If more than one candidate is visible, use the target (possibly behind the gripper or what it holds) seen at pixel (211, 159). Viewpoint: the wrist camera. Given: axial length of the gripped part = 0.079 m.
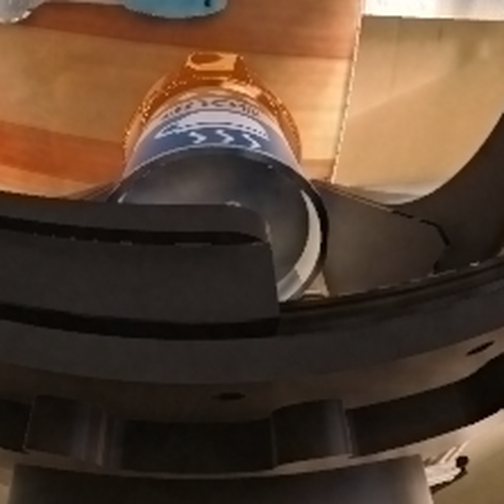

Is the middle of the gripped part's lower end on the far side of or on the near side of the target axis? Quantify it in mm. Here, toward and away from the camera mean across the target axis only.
6.2 mm to the near side
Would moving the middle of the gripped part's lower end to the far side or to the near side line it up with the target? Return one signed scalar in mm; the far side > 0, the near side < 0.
6.2
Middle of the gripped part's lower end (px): [211, 155]
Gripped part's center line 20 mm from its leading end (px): [212, 172]
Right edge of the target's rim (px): [297, 154]
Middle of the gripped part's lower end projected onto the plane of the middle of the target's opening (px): [211, 147]
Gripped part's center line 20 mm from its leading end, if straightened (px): [212, 175]
